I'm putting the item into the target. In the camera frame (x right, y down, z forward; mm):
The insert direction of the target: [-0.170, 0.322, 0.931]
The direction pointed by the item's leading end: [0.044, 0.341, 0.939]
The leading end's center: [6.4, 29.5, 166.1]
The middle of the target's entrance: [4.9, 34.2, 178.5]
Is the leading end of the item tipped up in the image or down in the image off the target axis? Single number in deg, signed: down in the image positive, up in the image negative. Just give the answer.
1
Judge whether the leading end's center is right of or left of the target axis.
left
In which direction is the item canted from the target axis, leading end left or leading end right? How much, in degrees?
right, 12 degrees
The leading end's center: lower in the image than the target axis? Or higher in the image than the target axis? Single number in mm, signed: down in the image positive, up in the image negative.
0
